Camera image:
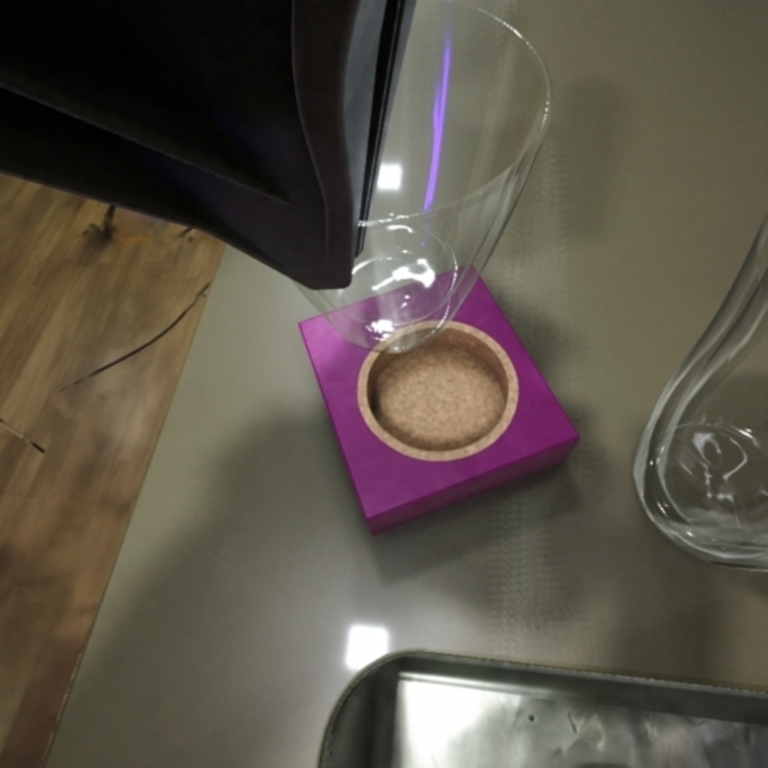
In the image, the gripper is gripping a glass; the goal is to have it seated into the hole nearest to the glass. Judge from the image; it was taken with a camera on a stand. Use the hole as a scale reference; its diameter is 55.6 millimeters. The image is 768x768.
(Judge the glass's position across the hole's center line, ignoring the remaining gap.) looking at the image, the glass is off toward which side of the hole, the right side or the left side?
the left side

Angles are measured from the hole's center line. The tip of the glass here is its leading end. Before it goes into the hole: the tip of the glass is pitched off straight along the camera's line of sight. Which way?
Away from the lens

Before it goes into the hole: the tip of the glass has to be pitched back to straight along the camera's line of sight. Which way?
Toward the lens

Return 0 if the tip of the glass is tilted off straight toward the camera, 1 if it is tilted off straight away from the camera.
1

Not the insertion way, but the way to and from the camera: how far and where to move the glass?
18 mm closer to the camera

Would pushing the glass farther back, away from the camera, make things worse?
Yes
